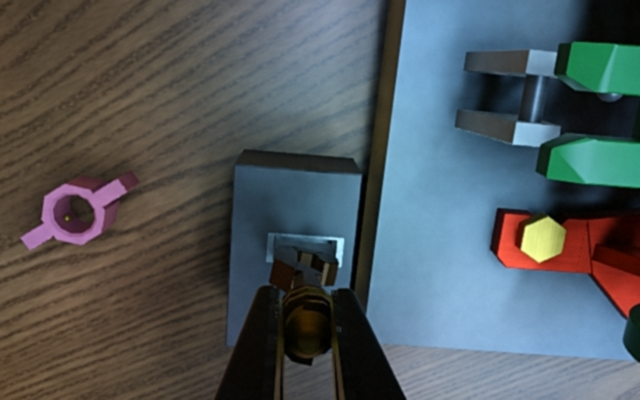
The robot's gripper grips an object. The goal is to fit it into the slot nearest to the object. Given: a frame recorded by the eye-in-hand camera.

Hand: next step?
Swing the object's rear end 8.0° further from the camera, pivoting on its leading end. Turn it 7.9° anticlockwise, as seen from its rear end. Move the object 3 mm nearer to the camera. Then slide it straight in.
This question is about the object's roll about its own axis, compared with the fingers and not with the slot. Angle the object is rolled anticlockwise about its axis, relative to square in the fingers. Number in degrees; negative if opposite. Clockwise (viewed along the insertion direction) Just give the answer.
-14.7
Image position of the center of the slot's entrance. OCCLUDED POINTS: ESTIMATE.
(305, 250)
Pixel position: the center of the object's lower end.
(304, 259)
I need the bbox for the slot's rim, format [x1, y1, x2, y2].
[272, 235, 337, 264]
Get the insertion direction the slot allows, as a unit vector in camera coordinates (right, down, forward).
[-0.03, -0.25, 0.97]
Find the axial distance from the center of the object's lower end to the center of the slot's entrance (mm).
1 mm
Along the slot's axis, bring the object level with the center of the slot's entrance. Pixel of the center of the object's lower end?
(304, 258)
